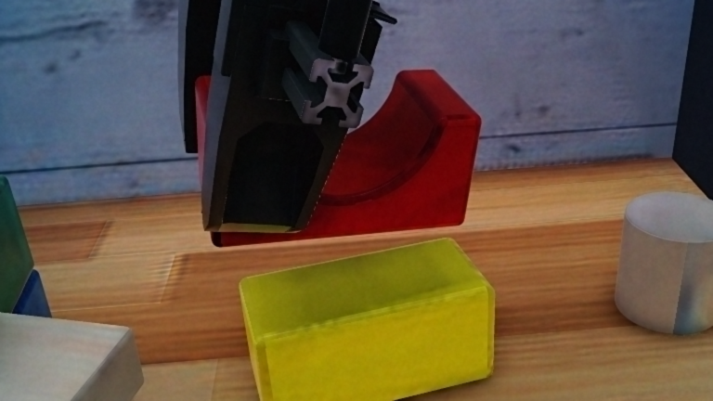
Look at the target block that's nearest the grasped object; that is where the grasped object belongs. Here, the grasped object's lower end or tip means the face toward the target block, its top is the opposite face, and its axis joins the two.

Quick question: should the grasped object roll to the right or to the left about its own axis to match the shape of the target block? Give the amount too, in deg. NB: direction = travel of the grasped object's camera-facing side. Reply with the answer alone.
0°
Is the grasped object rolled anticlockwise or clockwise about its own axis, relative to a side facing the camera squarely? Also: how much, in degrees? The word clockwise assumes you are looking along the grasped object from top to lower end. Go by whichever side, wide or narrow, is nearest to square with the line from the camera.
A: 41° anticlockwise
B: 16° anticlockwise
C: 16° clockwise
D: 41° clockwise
B
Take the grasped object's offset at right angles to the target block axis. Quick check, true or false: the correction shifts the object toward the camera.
True
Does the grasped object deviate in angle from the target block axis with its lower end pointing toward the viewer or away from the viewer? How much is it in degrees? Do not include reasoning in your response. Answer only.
away, 4°
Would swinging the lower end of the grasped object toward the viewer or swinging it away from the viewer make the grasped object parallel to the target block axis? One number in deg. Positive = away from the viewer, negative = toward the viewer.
-4
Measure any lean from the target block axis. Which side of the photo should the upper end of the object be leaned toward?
The left.
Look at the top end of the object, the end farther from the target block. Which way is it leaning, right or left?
Right
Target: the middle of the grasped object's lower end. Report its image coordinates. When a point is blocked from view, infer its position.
[329, 205]
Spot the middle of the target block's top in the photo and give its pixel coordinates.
[363, 281]
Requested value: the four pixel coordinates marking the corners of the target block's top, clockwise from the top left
[237, 276], [452, 233], [496, 288], [254, 340]
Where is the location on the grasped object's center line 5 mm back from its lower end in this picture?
[330, 187]
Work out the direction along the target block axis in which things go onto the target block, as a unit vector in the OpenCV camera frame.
[0.06, 0.89, 0.46]
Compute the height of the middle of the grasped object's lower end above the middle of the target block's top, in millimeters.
20 mm
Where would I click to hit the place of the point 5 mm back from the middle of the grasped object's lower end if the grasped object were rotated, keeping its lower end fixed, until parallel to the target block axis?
[327, 187]
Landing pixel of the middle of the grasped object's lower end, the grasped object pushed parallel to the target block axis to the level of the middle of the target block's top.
[335, 275]
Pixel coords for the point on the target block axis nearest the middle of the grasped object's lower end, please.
[358, 211]
